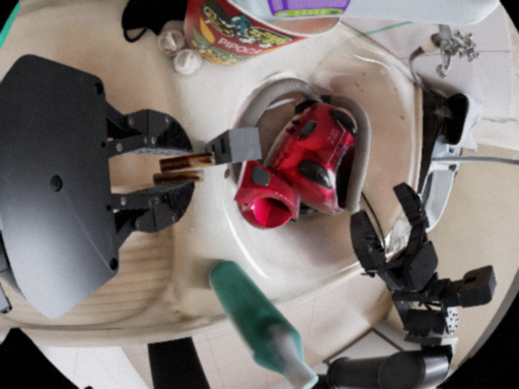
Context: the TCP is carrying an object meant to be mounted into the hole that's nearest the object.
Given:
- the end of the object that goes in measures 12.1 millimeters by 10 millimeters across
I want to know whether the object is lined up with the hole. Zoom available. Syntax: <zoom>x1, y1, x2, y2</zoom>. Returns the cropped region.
<zoom>150, 120, 260, 230</zoom>
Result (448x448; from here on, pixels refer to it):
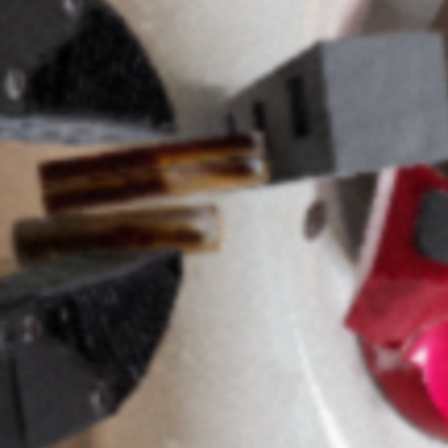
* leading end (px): [262, 158]
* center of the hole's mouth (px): [260, 124]
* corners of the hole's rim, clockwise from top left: [251, 101], [262, 95], [269, 148], [258, 152]
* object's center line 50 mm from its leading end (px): [56, 187]
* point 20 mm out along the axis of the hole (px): [182, 134]
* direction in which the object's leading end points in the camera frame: [0.90, -0.17, 0.41]
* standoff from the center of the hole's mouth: 2.5 mm
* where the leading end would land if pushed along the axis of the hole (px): [272, 156]

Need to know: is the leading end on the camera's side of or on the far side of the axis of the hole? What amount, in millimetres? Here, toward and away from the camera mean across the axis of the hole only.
Hard to tell from this view: somewhere between 18.0 mm to the camera's side and 0.0 mm. A closer look or another angle would help.

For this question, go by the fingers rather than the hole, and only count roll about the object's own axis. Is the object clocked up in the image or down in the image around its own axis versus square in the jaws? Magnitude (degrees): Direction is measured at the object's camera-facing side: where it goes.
Unclear from this view: probably between 15 degrees up and 24 degrees down. I'd look again from closer, or from another side.

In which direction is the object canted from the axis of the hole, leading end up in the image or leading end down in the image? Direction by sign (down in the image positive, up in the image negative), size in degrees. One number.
1

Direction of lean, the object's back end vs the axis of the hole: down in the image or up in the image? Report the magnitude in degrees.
up, 1 degree

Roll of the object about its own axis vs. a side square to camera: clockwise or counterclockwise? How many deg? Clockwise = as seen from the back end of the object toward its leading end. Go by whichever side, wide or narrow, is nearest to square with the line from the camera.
Can't tell exactly from this view: somewhere between 5 degrees clockwise and 34 degrees counterclockwise. I'd look again from closer, or from another side.

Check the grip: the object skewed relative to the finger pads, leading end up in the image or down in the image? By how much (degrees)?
up, 4 degrees

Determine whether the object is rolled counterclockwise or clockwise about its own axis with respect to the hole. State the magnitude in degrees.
Hard to tell from this view: probably between 8 degrees clockwise and 32 degrees counterclockwise. A closer look or another angle would help.

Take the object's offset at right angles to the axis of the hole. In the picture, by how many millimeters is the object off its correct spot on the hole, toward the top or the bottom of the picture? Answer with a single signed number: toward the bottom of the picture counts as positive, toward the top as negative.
+8.4 mm

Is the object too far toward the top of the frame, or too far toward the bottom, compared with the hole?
Too far toward the bottom
